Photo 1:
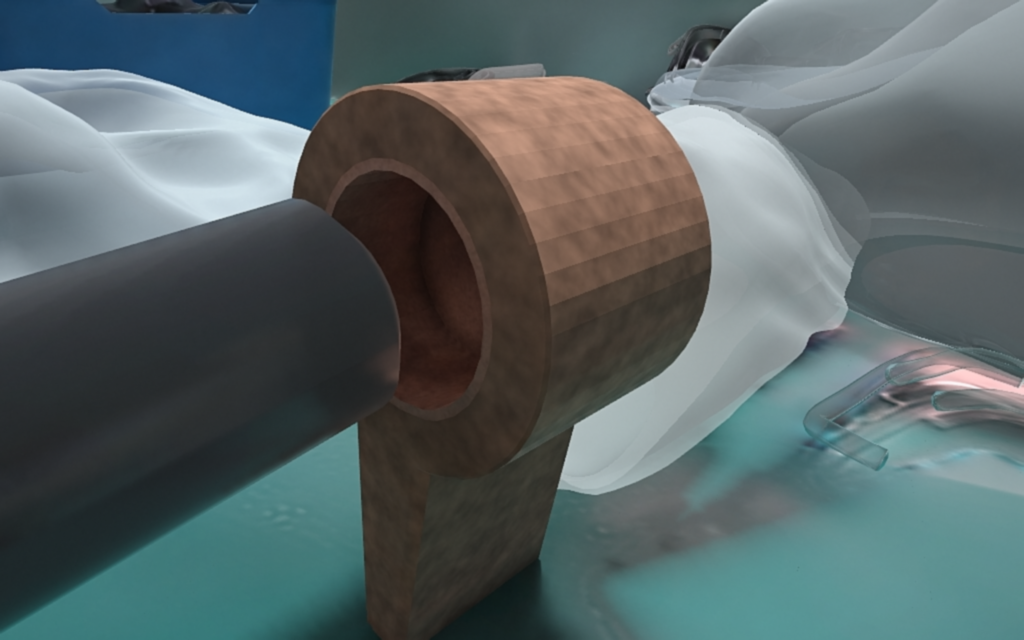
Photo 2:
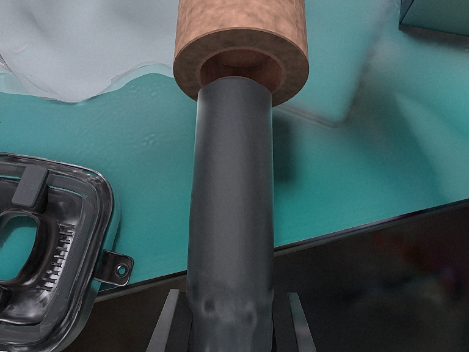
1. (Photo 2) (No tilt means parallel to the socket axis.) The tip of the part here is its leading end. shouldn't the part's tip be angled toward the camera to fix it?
no

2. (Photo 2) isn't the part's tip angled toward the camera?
yes

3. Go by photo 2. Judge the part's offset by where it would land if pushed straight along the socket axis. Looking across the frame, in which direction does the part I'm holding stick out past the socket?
To the left.
